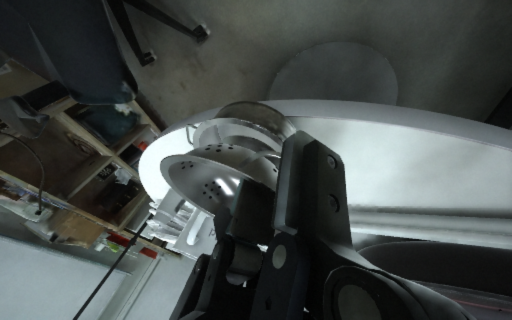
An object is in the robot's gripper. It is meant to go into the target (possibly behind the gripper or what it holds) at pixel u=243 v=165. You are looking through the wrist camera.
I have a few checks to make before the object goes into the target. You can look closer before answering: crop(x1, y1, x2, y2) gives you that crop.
crop(170, 40, 390, 260)
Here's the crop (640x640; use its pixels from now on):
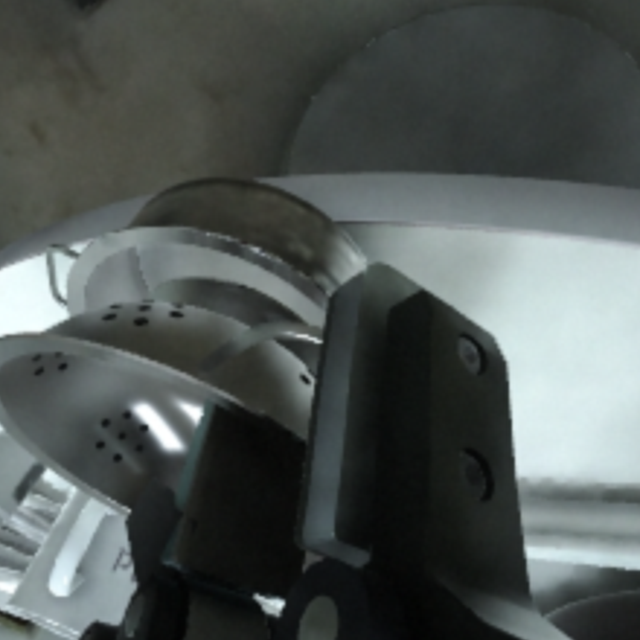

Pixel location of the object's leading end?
x=235, y=353

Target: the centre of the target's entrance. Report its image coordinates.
x=213, y=364

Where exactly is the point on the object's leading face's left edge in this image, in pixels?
x=143, y=308

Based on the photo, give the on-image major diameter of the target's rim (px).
300

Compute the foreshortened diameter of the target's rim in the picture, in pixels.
171

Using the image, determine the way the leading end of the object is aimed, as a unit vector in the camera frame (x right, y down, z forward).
[0.35, -0.75, 0.56]

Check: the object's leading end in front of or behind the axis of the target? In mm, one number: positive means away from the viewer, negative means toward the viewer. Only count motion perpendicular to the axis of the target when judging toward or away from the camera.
-16.6

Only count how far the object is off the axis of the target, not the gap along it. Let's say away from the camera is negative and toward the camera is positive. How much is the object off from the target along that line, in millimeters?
+16.6 mm

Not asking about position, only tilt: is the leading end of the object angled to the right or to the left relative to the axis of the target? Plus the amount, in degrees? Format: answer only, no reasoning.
1 degree right

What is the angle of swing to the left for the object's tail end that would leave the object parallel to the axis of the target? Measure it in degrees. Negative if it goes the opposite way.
-1

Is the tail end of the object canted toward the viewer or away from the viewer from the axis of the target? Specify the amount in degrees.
3 degrees away

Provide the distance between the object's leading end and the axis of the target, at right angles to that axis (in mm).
17.2
